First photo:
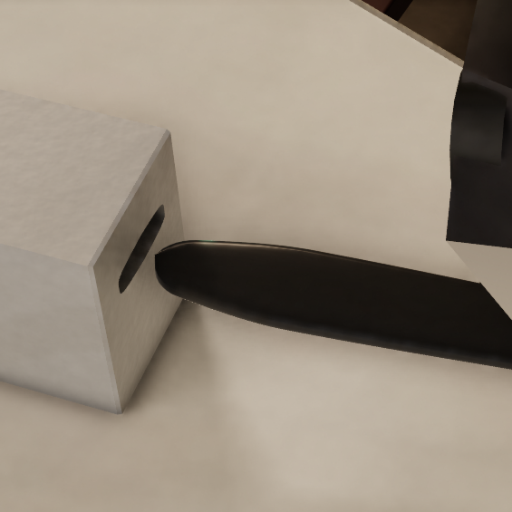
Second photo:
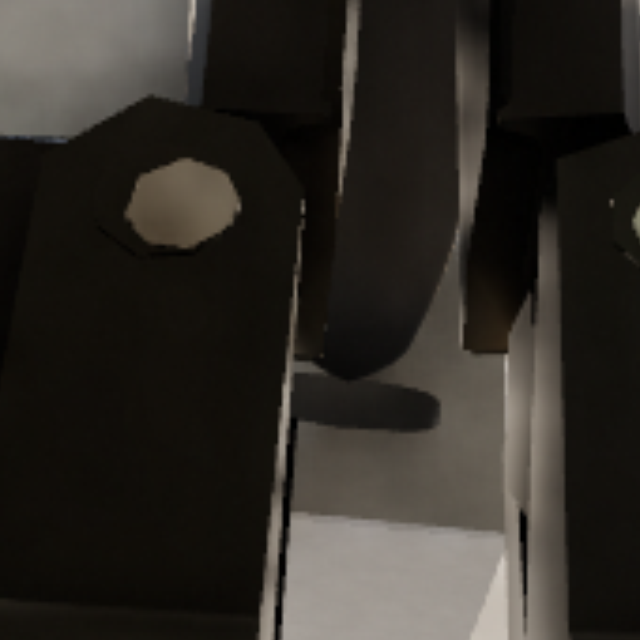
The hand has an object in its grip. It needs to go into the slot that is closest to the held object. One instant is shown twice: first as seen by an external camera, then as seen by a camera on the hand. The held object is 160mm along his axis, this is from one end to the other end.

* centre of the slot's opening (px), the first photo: [142, 248]
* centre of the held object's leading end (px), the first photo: [155, 262]
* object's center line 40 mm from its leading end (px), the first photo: [462, 318]
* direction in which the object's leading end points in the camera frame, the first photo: [-0.97, -0.18, 0.17]
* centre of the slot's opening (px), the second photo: [343, 401]
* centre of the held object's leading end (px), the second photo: [349, 366]
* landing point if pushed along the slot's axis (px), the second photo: [345, 379]
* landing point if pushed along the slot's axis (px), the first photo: [143, 259]
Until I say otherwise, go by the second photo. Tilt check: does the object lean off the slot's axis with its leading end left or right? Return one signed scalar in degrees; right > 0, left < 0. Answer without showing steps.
+6
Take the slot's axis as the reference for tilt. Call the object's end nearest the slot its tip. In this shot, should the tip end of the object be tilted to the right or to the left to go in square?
It should be tilted to the left.
